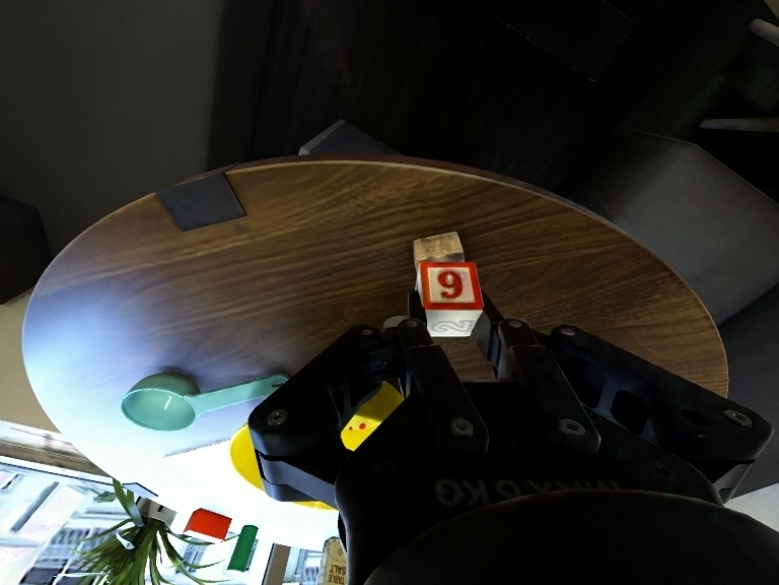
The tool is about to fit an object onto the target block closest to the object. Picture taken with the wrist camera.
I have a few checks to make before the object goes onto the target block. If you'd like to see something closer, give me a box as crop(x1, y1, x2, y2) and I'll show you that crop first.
crop(360, 210, 500, 350)
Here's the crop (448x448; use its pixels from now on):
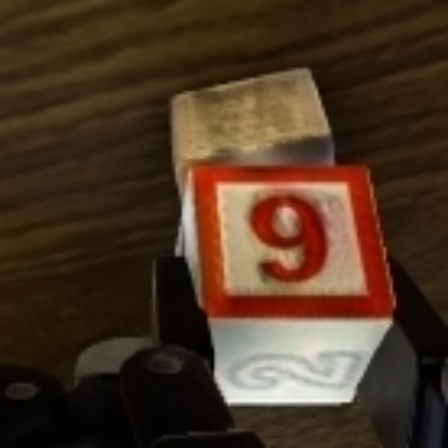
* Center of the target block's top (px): (262, 214)
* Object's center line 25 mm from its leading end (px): (278, 341)
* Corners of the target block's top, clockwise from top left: (170, 164), (332, 131), (349, 261), (200, 288)
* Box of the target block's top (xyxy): [170, 131, 349, 288]
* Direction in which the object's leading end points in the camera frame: [0.00, -0.84, 0.54]
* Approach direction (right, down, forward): [0.04, -0.59, 0.81]
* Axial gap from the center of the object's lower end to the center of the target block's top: 7.0 mm
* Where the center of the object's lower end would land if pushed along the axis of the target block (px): (260, 195)
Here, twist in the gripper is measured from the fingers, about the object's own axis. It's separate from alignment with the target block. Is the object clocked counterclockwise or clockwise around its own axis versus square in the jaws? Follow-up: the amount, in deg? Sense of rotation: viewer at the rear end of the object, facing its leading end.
Clockwise, 1°
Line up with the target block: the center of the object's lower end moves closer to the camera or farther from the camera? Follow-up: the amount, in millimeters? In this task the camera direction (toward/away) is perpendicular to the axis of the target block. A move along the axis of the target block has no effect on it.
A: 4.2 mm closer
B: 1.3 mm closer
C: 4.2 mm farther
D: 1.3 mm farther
C
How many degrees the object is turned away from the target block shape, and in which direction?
16° clockwise
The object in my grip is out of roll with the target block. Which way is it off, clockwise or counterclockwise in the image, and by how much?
Clockwise, by 16°.
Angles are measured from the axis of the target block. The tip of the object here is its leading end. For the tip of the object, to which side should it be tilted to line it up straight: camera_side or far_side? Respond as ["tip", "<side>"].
["tip", "far_side"]
